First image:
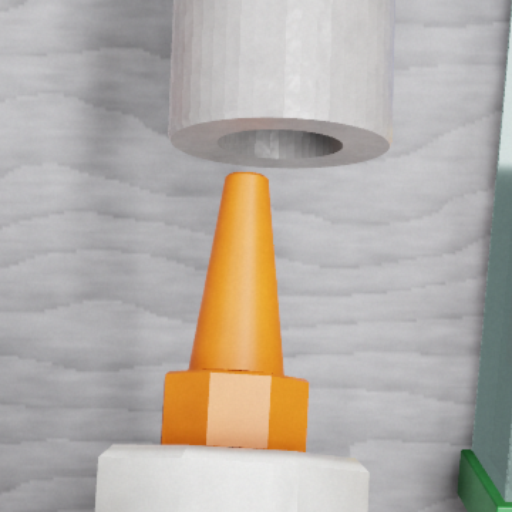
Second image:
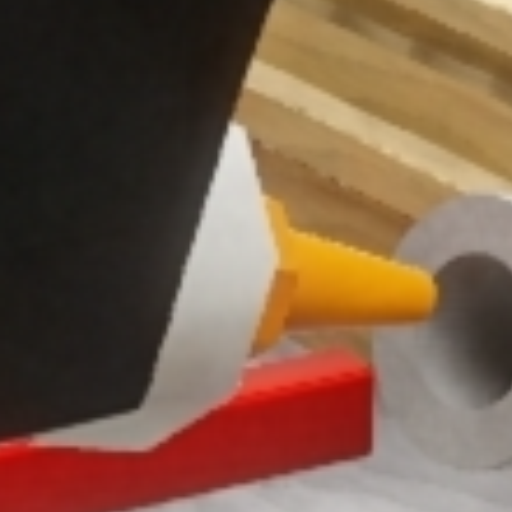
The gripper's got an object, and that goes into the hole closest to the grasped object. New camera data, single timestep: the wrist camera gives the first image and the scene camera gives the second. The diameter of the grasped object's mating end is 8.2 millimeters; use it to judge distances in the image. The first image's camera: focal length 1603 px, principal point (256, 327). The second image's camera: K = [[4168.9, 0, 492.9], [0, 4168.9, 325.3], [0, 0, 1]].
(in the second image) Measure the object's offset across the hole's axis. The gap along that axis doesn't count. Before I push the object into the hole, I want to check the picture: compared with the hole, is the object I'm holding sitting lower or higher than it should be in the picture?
higher
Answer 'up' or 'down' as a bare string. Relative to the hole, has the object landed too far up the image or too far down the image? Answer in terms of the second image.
up
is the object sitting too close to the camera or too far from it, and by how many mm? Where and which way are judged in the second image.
too far from the camera, 3 mm
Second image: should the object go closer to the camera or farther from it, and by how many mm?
closer to the camera, 3 mm
